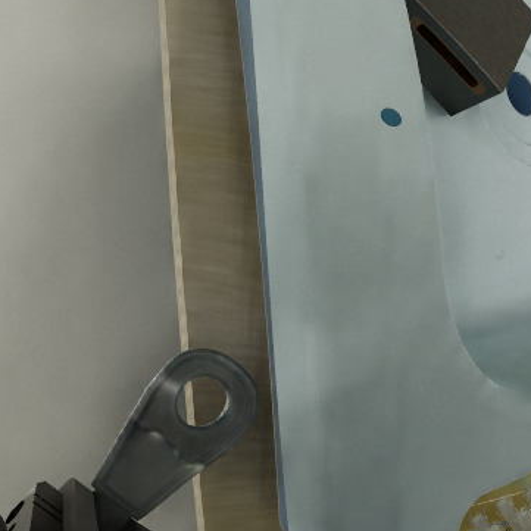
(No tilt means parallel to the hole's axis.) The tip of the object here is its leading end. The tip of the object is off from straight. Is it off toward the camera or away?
away
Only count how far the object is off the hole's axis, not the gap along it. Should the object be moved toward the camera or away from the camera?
toward the camera
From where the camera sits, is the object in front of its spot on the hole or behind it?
behind
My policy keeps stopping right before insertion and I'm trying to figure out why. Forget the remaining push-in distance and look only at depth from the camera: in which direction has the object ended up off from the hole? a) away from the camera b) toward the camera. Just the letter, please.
a
